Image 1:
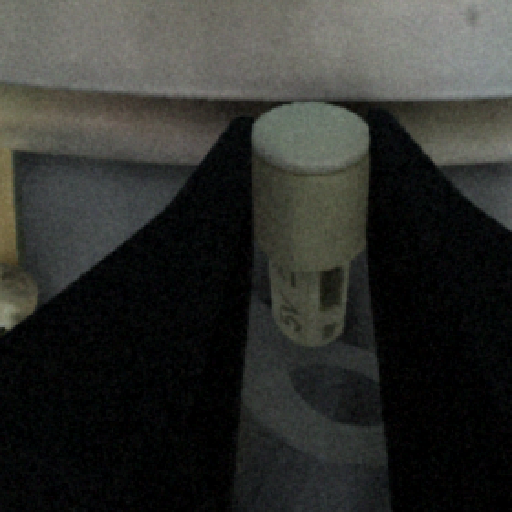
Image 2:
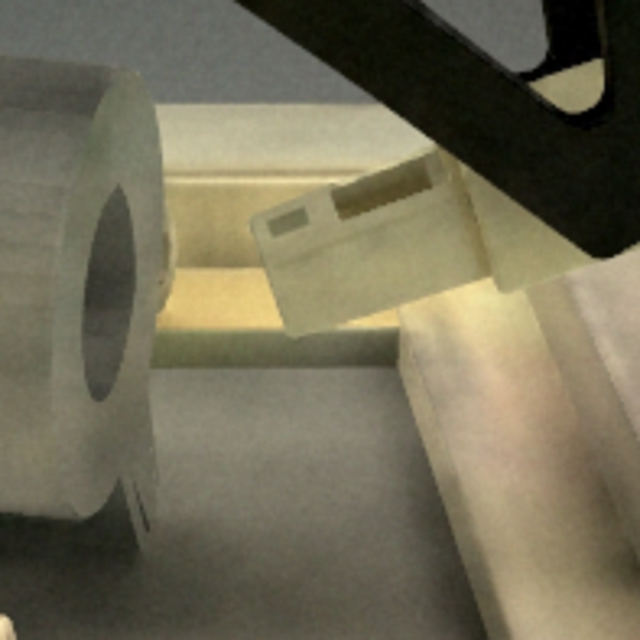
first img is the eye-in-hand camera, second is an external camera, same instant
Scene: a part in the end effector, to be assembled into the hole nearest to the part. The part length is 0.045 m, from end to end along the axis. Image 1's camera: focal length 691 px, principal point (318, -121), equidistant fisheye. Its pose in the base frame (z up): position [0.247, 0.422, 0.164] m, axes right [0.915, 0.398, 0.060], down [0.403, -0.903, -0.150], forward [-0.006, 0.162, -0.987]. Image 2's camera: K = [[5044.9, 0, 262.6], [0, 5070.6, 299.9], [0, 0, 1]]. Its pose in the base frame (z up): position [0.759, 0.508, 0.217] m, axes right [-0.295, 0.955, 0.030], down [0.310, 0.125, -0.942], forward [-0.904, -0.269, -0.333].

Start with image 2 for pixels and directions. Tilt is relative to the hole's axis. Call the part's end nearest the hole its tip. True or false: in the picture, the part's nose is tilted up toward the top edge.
False

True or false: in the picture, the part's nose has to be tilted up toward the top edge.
True

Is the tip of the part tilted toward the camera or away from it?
toward

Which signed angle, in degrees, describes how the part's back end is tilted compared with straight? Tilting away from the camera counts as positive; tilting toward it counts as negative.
+11°

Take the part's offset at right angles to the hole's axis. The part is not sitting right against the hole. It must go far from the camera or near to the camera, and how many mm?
Near to the camera, by 12 mm.

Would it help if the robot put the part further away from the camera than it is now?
No

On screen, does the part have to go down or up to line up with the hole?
Down

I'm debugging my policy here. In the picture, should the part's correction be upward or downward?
Downward
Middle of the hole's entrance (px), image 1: (343, 393)
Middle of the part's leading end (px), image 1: (307, 321)
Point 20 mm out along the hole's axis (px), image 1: (379, 312)
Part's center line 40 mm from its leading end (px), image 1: (310, 153)
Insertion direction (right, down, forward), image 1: [-0.33, 0.93, -0.16]
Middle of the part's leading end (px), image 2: (267, 279)
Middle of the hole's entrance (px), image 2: (110, 293)
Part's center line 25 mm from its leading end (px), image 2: (491, 200)
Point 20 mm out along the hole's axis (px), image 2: (298, 313)
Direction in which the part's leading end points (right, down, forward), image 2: [-0.94, 0.33, 0.00]
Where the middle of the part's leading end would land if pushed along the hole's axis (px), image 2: (138, 265)
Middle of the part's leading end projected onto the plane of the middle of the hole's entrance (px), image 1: (283, 377)
